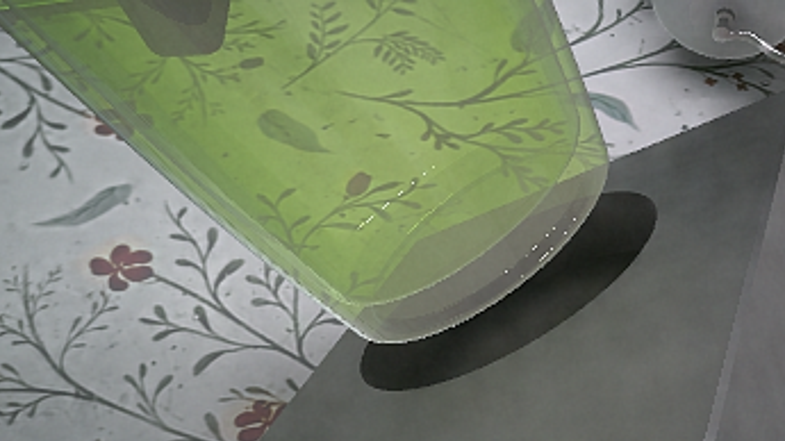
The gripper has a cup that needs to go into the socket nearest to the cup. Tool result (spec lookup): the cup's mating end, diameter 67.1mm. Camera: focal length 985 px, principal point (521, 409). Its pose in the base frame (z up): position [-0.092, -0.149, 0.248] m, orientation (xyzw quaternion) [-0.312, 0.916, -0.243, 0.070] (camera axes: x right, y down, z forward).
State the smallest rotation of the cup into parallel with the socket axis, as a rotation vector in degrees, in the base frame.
[6, 2, -5]
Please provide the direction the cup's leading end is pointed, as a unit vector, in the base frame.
[-0.65, -0.07, -0.76]
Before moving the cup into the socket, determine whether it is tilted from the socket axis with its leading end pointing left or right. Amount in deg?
Right, 5 deg
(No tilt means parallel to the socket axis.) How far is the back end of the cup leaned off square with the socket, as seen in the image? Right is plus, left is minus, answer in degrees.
-5°
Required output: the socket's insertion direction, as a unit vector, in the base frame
[-0.67, 0.06, -0.74]
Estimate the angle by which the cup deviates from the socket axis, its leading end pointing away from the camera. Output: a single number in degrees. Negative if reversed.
+6
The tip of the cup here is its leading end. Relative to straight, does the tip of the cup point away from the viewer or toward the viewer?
away
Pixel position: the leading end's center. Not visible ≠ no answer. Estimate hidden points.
(479, 239)
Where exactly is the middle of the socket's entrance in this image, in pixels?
(502, 284)
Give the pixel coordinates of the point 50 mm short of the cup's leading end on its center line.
(319, 22)
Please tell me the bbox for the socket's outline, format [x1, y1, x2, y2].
[360, 191, 656, 390]
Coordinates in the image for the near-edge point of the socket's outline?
(535, 340)
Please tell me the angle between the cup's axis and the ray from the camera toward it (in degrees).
68 deg
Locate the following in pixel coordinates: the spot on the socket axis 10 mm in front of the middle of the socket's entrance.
(478, 243)
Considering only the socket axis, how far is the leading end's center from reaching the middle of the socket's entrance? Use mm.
10.7 mm
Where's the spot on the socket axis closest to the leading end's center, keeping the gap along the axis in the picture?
(477, 241)
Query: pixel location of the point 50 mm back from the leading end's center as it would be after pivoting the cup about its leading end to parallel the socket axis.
(340, 5)
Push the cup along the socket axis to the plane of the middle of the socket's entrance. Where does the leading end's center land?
(505, 282)
